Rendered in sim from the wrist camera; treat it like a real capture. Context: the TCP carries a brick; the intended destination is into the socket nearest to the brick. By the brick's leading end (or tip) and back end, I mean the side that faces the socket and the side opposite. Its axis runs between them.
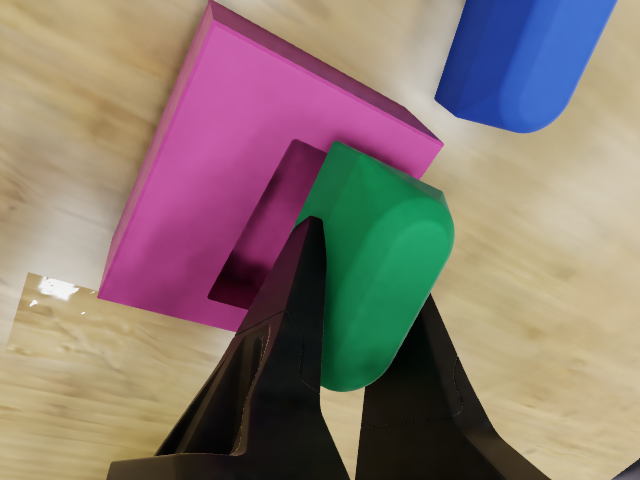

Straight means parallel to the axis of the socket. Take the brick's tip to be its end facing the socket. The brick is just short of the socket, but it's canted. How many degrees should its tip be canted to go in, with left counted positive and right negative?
-12°

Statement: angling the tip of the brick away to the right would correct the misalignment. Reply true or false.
true

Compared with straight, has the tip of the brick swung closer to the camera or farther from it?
farther

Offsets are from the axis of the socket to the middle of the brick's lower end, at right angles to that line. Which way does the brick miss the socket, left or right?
right

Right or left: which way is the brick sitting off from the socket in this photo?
right
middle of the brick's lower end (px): (331, 248)
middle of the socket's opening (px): (291, 240)
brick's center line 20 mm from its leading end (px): (357, 274)
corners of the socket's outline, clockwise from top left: (293, 137), (383, 179), (289, 321), (205, 298)
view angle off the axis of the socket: 35 deg
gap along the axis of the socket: 10 mm
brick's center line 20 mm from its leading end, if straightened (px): (346, 286)
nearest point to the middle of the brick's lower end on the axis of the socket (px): (296, 257)
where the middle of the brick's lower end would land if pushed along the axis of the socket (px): (325, 232)
